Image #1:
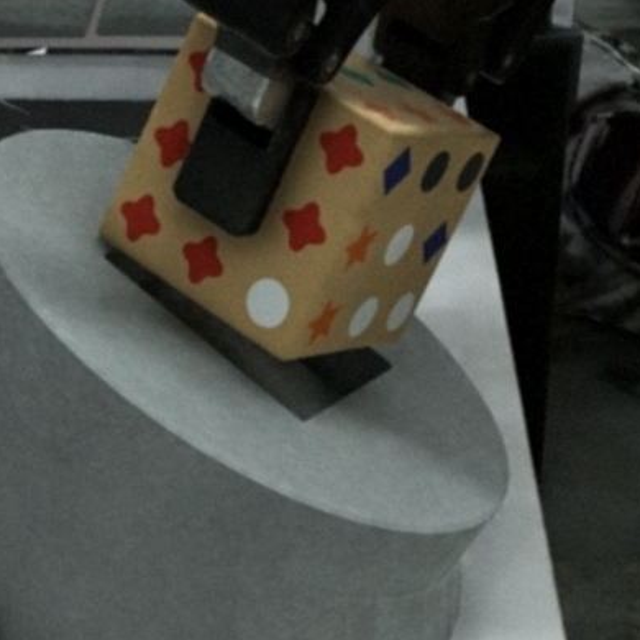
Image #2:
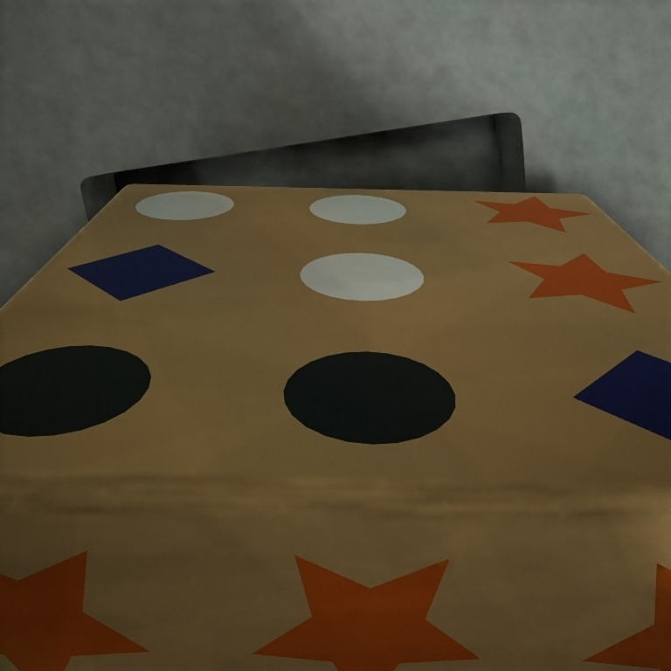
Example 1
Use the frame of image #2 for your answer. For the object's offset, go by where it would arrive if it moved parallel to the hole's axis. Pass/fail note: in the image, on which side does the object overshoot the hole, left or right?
Right
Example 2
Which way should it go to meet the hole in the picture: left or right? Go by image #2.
Left
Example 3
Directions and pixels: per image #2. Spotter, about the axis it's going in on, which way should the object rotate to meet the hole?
Counterclockwise
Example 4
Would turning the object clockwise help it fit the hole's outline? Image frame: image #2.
No.
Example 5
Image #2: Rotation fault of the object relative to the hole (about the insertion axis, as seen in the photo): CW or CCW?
CW
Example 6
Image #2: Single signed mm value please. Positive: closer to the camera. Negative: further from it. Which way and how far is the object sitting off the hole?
-3.0
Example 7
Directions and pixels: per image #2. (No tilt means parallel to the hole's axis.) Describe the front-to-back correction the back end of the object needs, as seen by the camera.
Leaning toward the camera
